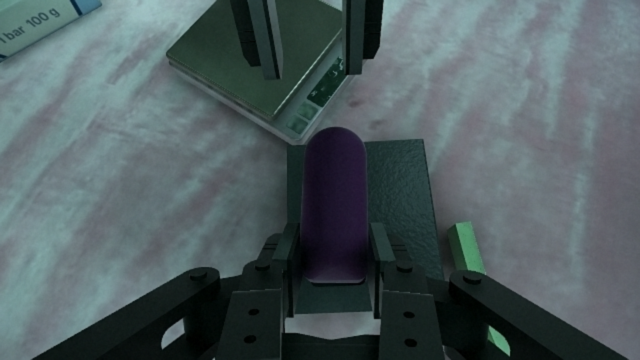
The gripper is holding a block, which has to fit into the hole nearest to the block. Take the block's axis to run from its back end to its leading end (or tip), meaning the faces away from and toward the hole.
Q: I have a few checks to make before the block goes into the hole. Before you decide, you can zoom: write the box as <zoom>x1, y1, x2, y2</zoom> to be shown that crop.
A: <zoom>240, 70, 500, 330</zoom>
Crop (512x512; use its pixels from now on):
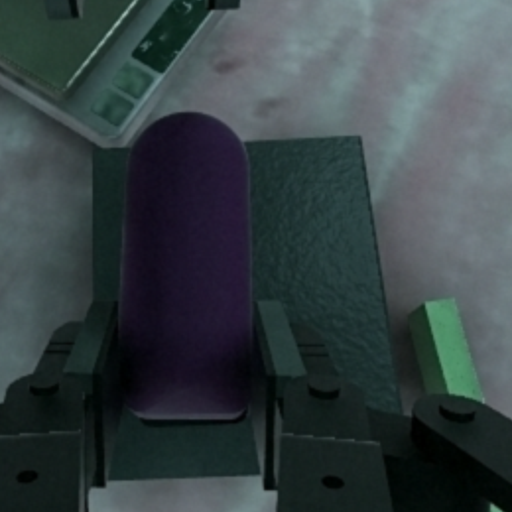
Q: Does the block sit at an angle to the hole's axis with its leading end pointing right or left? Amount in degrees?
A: Right, 1°
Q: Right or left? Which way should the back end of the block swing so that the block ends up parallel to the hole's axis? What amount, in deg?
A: Right, 1°
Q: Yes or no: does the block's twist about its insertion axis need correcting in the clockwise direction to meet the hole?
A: No
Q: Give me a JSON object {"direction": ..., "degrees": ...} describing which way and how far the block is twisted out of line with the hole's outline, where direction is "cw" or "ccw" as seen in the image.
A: {"direction": "cw", "degrees": 3}
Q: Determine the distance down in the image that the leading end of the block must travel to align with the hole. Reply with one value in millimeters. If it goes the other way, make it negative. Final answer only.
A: -1.8
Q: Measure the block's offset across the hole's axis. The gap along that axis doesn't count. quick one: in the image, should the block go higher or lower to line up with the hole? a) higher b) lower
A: a
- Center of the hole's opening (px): (188, 300)
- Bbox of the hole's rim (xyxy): [130, 187, 253, 428]
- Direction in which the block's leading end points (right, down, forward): [0.05, 0.35, 0.94]
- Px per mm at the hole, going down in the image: 3.5
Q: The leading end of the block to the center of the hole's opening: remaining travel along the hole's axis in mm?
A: Hard to tell from nearly end-on: probably 20 to 40 mm. A look from the side would settle it.
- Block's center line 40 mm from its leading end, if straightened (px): (188, 230)
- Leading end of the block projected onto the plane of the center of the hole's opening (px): (187, 306)
